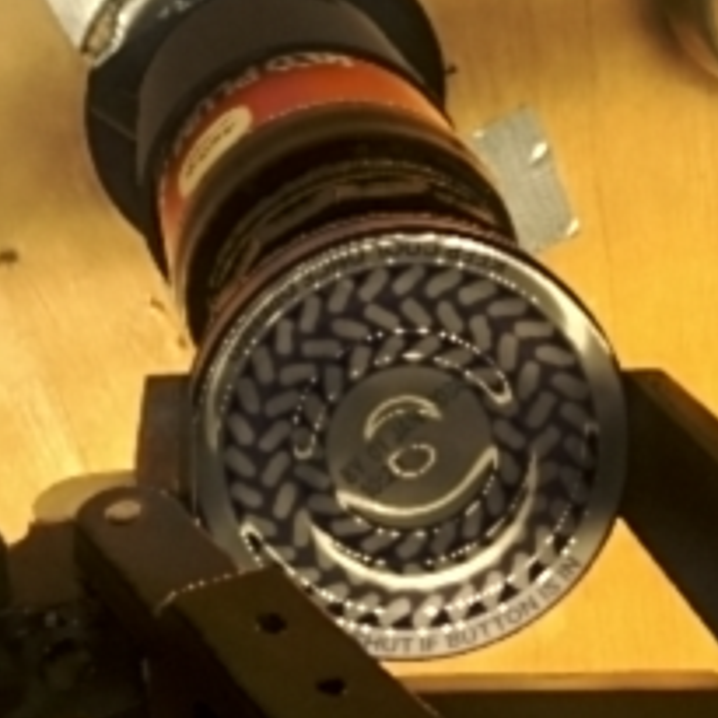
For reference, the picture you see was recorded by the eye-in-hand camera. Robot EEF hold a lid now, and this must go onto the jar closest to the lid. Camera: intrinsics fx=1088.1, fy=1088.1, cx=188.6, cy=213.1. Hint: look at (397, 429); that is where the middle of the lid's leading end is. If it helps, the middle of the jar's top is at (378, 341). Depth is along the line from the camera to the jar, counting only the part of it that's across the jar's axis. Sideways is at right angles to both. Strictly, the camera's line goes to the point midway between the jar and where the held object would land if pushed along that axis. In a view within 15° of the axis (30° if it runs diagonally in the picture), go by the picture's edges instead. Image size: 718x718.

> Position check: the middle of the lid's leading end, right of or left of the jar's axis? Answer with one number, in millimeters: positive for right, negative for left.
-3.3
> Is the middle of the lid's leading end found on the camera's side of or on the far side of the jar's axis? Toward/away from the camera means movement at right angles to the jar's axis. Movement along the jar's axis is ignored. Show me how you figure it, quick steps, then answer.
Leading end at (397, 429), jar at (378, 341)
Gap along the axis ≈ 33.9 mm
Pushed straight on, it lands at (348, 321)
Its miss has a component of 30.7 px towards the camera
Scale that way ≈ 4.73 px/mm
Offset = 30.7 / 4.73 = 6.5 mm
So: camera's side
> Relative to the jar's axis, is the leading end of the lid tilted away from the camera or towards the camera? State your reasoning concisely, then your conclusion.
If it were straight, the lid would be seen about 38° from end-on
It's seen about 21° from end-on
Its tail end leans 38 - 21 = 17° towards the camera, so its leading end points away from the camera
So: away
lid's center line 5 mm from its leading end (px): (404, 440)
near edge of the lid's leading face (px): (301, 237)
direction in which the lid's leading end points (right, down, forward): [-0.01, -0.10, 0.99]
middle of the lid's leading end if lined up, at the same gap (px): (432, 452)
